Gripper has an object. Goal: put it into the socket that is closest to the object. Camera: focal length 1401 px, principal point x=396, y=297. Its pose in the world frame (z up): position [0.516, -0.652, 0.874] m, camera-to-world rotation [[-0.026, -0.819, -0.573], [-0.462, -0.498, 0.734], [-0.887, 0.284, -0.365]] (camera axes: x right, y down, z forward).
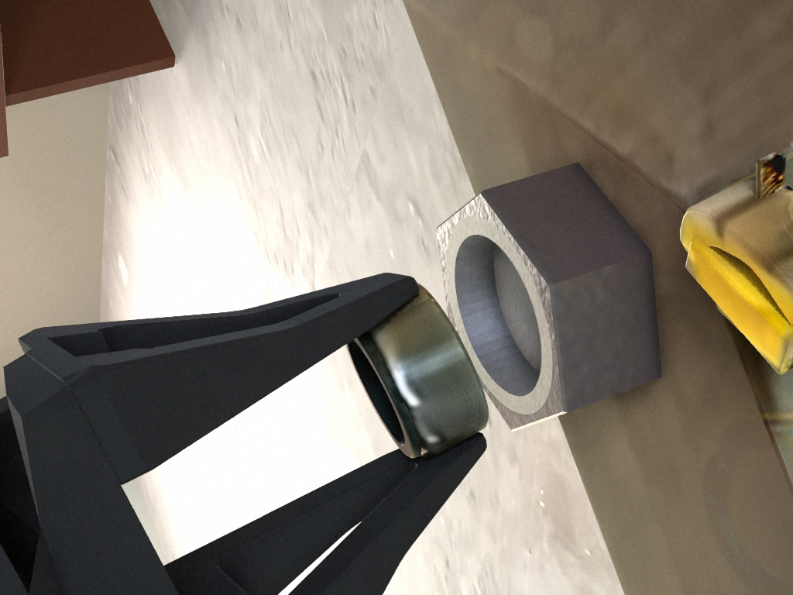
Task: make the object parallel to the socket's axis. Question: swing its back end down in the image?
no
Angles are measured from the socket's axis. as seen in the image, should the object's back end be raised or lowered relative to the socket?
it should be raised.
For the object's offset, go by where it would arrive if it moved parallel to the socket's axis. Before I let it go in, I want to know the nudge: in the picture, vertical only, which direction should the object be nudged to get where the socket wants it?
Up
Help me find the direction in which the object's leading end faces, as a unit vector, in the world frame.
[0.24, -0.05, -0.97]
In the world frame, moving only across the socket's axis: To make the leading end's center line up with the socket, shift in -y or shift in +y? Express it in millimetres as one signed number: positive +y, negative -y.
+10.3
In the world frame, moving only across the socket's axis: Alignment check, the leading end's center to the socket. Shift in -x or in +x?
-x
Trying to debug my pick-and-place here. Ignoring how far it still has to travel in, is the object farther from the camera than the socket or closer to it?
Closer
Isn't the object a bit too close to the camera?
Yes
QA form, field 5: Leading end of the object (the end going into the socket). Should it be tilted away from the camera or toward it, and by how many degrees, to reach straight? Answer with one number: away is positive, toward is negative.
11.1°
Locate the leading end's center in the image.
x=449, y=352
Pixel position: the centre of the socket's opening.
x=496, y=315
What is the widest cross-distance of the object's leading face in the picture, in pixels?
166
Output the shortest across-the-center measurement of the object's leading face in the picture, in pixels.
33
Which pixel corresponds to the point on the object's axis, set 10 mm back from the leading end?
x=408, y=374
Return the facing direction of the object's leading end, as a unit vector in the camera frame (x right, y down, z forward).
[0.88, -0.44, 0.18]
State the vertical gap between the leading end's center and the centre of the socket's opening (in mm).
17.8
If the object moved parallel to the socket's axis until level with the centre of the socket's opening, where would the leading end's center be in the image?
x=520, y=328
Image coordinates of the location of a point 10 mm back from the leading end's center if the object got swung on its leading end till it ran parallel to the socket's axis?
x=408, y=366
